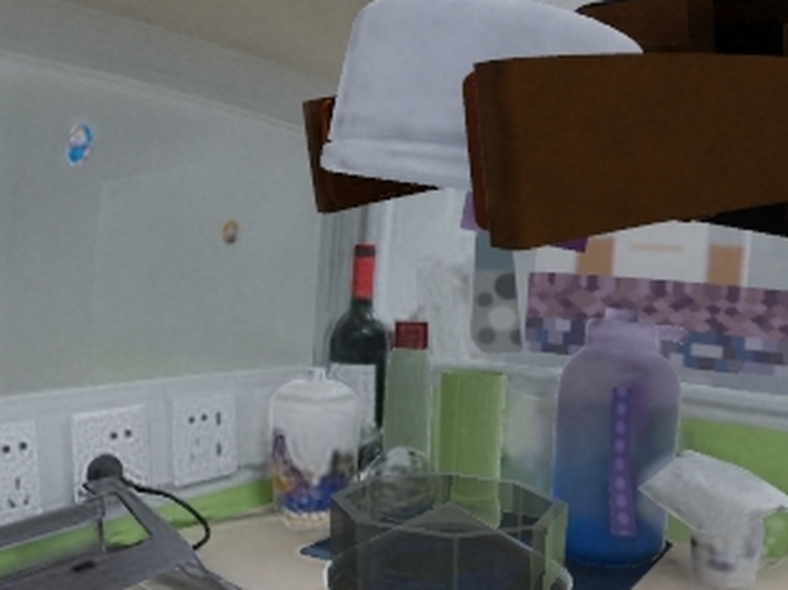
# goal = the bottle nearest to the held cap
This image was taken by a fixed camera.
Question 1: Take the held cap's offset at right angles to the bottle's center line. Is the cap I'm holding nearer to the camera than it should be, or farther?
It's nearer than it should be.

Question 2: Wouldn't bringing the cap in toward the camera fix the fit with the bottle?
No

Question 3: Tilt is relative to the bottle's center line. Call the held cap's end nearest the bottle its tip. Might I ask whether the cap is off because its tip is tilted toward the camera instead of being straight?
No

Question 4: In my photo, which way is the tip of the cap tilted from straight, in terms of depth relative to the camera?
Away from the camera

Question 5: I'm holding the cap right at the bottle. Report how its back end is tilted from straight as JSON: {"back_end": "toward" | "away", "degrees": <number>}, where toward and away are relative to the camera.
{"back_end": "toward", "degrees": 8}

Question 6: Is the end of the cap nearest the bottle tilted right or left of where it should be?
left

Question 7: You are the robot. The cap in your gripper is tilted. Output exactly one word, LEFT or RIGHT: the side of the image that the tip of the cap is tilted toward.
LEFT
